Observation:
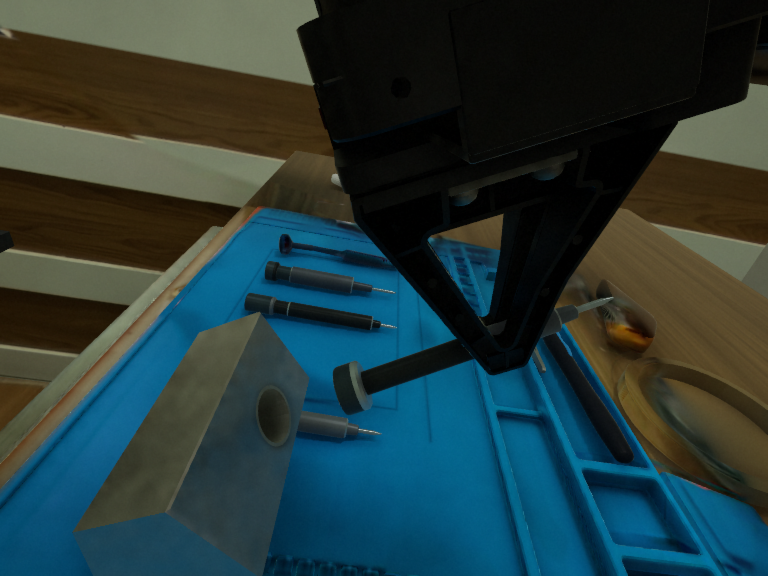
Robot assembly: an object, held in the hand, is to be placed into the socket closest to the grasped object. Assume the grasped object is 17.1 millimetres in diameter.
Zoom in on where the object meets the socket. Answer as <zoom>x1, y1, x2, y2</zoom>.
<zoom>190, 220, 540, 570</zoom>
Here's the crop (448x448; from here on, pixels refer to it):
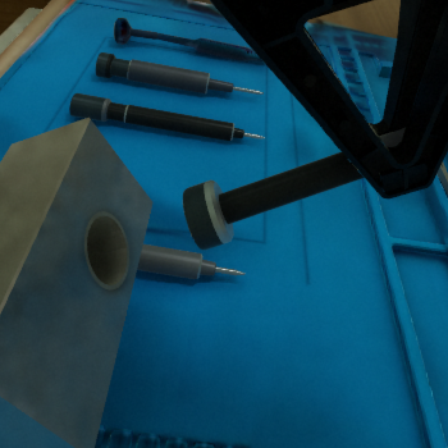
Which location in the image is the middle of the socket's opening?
(108, 249)
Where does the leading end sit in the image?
(192, 219)
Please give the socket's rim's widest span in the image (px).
70 px
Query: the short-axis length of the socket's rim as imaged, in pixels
39 px
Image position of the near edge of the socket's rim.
(88, 255)
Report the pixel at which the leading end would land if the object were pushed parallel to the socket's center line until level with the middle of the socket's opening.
(116, 240)
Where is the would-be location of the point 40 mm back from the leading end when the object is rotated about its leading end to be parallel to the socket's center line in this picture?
(334, 181)
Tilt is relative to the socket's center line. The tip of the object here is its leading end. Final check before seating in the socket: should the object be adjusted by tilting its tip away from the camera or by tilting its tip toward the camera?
It should be adjusted by tilting its tip 10° away from the camera.
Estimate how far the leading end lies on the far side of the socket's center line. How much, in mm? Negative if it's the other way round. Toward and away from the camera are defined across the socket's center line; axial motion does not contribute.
5
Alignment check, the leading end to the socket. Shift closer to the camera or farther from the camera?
closer
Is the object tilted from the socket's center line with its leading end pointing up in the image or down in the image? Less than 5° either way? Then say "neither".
neither
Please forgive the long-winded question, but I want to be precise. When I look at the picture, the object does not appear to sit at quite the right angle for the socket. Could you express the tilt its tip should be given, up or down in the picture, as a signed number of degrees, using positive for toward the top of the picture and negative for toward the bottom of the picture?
+4°
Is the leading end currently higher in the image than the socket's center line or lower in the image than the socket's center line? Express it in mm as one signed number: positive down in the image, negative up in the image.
-2
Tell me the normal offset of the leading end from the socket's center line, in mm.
5 mm
